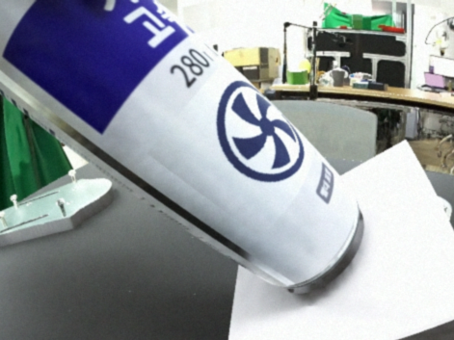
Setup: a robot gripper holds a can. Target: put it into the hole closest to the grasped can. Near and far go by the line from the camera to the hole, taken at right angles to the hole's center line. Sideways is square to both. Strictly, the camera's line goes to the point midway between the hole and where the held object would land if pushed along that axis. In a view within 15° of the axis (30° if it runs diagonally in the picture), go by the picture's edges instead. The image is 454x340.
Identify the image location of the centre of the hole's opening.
[313, 241]
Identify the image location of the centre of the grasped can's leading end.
[308, 234]
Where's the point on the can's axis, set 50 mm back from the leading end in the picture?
[232, 170]
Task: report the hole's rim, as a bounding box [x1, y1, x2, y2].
[271, 197, 363, 293]
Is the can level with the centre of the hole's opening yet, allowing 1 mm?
No
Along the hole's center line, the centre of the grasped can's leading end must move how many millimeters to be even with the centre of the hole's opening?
14.3 mm
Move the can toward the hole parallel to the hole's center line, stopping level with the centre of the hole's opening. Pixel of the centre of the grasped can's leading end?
[324, 248]
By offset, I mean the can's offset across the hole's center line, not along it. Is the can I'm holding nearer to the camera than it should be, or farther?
It's nearer than it should be.
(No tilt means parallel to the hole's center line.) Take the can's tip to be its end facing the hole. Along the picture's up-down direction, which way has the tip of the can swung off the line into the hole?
Upward
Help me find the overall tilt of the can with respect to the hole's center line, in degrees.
2.2°
